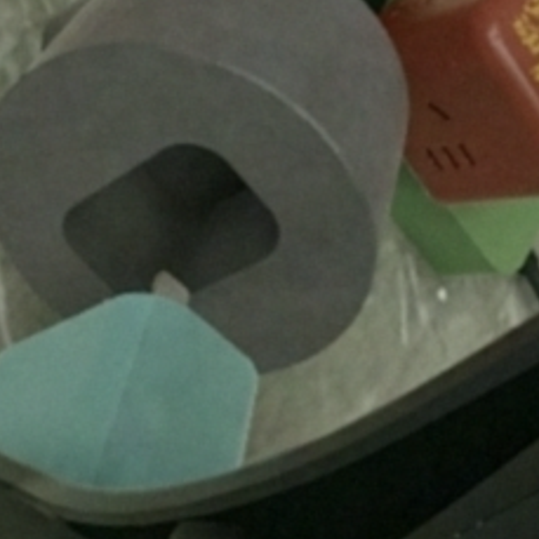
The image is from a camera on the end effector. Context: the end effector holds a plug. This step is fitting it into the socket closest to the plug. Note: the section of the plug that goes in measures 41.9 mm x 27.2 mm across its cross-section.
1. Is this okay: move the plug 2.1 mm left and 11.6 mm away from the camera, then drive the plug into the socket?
Not yet. Tilt the plug's tail end 7.2 degrees left and 4.4 degrees towards the camera, pivoting on its leading end. Then make that move, and guide it straight in.
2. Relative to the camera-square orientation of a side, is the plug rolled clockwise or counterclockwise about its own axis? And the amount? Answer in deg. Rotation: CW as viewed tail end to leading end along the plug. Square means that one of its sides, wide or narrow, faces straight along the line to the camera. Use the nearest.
Clockwise, 33.4 degrees
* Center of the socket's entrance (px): (166, 232)
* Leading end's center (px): (147, 293)
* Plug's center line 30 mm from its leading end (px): (96, 447)
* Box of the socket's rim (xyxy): [62, 144, 278, 307]
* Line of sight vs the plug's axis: 52.1 degrees
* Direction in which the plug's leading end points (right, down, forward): [0.24, -0.64, 0.73]
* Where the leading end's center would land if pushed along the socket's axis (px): (196, 197)
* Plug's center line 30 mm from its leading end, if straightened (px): (76, 429)
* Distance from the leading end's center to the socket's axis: 11.8 mm
